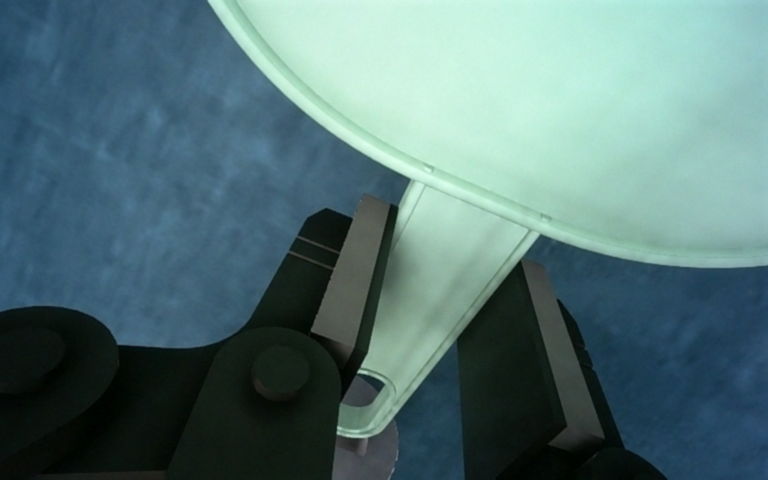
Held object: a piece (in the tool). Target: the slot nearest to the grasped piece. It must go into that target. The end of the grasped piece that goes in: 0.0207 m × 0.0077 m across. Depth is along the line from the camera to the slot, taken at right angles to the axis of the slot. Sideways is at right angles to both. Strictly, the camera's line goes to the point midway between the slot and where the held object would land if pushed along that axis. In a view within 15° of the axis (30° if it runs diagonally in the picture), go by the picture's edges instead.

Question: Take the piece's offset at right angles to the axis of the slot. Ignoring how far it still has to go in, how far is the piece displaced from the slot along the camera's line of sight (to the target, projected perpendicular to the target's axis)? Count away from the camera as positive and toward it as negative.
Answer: -2.6 mm

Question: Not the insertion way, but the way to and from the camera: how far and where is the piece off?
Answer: 2.6 mm too close to the camera

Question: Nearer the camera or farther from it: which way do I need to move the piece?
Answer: Farther from it.
